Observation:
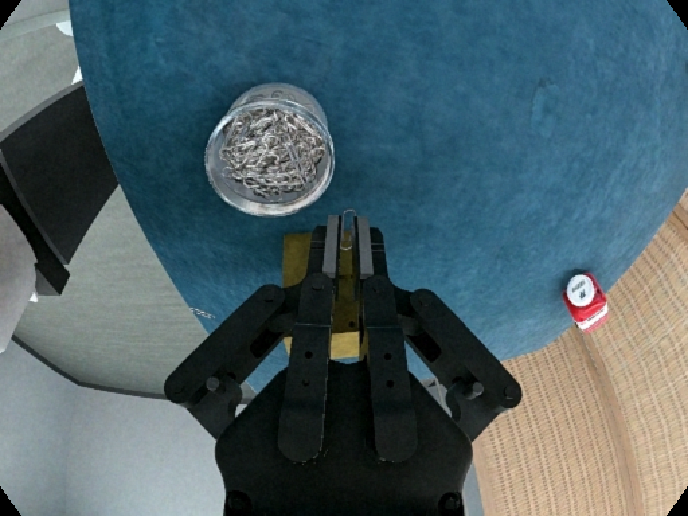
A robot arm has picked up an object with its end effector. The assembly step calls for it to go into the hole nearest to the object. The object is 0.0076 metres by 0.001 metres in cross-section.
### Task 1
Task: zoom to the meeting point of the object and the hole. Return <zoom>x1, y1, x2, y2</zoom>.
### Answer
<zoom>270, 180, 410, 320</zoom>
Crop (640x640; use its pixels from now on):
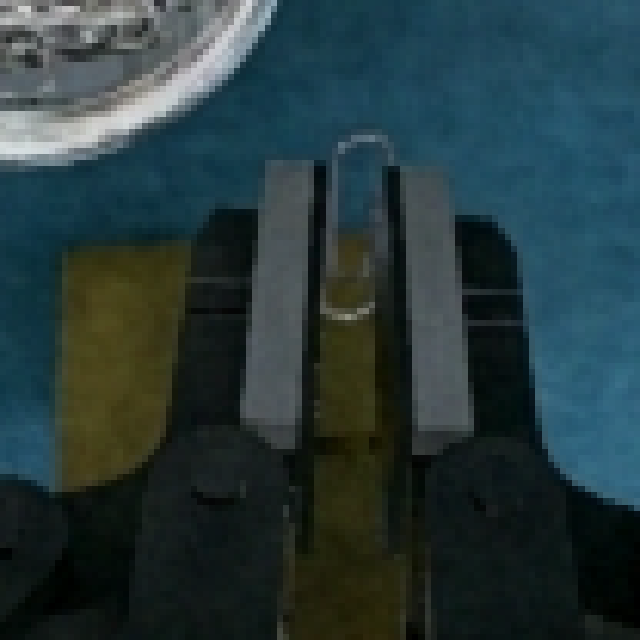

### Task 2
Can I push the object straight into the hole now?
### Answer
Yes. It's lined up and straight, so push it straight in.

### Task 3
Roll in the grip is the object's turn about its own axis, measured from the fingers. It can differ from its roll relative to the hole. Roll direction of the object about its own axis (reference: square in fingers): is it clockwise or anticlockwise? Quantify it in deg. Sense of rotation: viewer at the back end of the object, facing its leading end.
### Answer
Can't tell exactly from this view: somewhere between 11 deg clockwise and 22 deg anticlockwise. I'd look again from closer, or from another side.
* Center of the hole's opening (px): (339, 445)
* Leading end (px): (347, 317)
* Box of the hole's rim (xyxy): [301, 432, 377, 458]
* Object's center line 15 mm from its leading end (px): (353, 228)
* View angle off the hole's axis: 38 deg
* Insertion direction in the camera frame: [-0.04, 0.67, 0.74]
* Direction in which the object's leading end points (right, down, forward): [-0.04, 0.65, 0.76]
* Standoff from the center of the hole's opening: 24.7 mm
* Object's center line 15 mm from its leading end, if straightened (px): (353, 225)
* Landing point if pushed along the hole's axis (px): (338, 443)
